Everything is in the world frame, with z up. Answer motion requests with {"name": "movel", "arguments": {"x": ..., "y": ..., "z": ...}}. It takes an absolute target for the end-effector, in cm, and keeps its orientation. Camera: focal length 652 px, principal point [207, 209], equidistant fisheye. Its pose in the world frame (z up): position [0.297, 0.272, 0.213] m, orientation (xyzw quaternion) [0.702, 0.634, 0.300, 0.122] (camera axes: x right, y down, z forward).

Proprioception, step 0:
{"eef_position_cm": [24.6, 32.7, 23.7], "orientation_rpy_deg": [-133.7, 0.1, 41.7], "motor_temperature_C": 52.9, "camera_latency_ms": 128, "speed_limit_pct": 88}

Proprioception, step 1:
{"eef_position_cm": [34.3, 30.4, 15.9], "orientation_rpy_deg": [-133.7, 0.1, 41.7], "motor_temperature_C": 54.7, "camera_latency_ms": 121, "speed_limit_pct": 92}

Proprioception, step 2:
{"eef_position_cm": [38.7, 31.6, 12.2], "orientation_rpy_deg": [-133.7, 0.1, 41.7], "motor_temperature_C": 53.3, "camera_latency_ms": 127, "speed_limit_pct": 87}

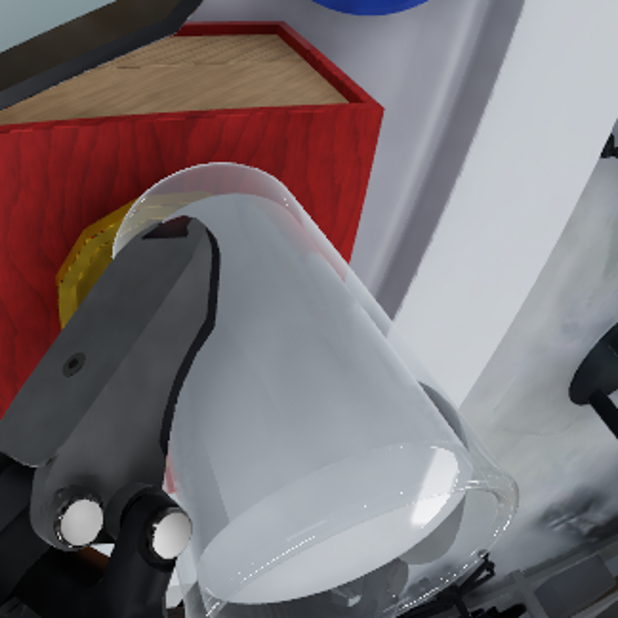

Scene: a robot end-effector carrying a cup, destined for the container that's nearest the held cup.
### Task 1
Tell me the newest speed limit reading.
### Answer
87%
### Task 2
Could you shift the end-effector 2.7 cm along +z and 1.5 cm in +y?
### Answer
{"name": "movel", "arguments": {"x": 38.7, "y": 33.1, "z": 14.9}}
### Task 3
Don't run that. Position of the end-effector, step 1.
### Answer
[34.3, 30.4, 15.9]
